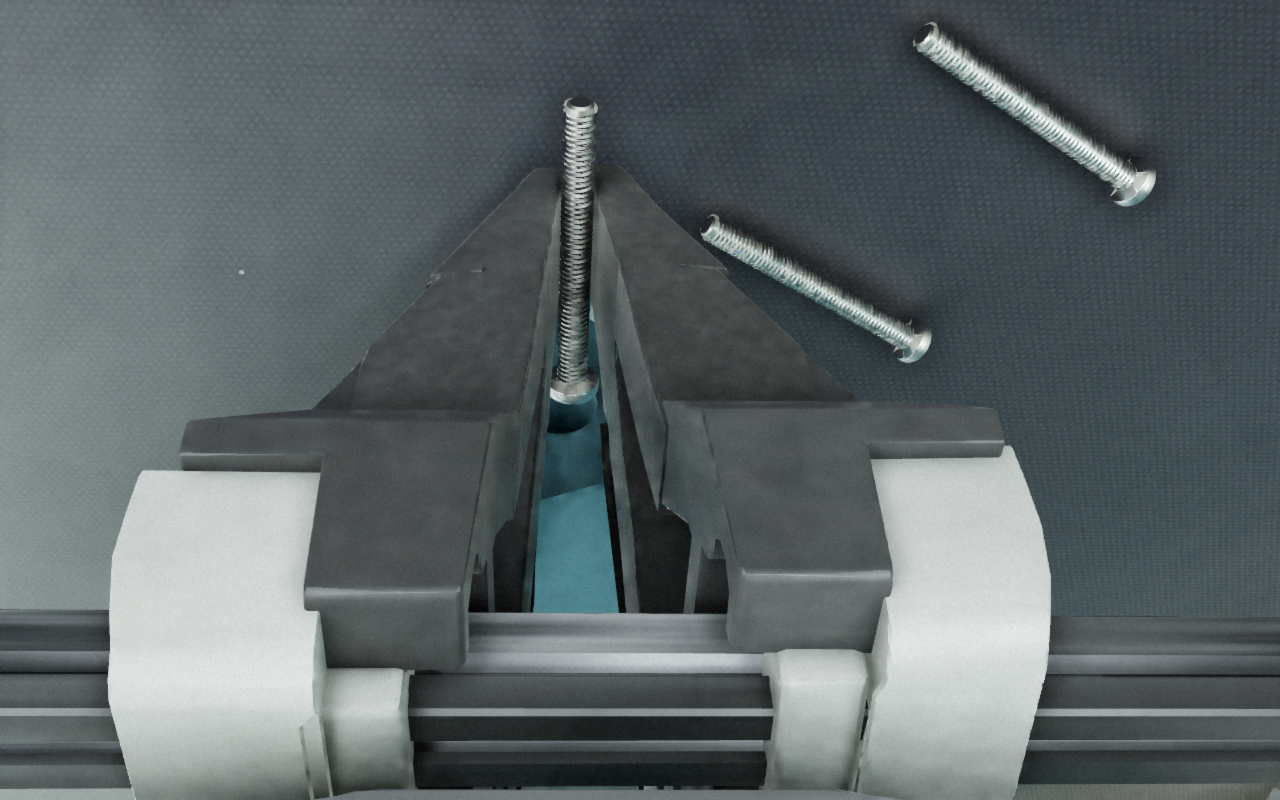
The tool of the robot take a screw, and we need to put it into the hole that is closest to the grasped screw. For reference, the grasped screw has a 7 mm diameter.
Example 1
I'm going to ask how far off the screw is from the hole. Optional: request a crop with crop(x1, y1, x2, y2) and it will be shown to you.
crop(380, 150, 720, 490)
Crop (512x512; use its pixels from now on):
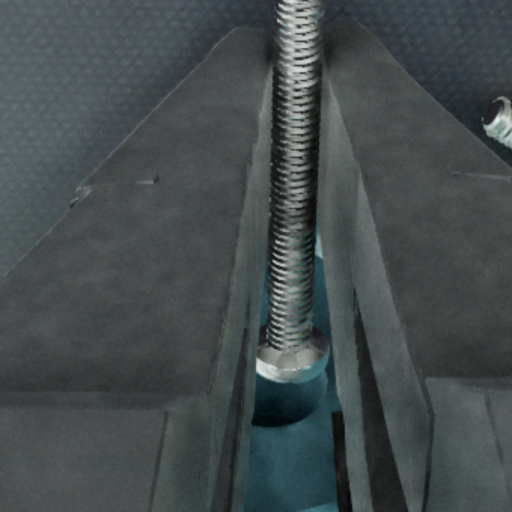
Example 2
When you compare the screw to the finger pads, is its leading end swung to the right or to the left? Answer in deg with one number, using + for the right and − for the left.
0
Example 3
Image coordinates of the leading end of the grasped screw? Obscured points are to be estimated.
(288, 368)
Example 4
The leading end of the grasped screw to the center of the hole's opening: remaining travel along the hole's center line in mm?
2.4 mm
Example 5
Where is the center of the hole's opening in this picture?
(270, 381)
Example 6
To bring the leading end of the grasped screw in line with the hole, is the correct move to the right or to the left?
Left
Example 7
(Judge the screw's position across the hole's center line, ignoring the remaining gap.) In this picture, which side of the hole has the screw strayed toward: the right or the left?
It has strayed toward the right.
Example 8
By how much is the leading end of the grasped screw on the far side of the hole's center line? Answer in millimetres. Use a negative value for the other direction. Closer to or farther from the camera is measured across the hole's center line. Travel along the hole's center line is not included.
-0.3
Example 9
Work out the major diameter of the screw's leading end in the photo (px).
80
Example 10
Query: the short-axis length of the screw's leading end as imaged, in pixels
50
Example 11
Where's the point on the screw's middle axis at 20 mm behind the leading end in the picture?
(294, 176)
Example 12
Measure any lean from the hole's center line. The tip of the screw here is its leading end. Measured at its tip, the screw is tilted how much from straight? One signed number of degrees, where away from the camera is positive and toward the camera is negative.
-13°
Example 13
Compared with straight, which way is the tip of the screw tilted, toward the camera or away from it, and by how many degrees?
Toward the camera, 13°
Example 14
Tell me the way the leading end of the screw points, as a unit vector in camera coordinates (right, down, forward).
[-0.05, 0.78, 0.63]
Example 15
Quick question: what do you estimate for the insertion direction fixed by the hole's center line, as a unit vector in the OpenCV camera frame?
[-0.05, 0.61, 0.79]
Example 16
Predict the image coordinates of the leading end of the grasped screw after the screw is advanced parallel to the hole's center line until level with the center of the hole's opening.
(287, 384)
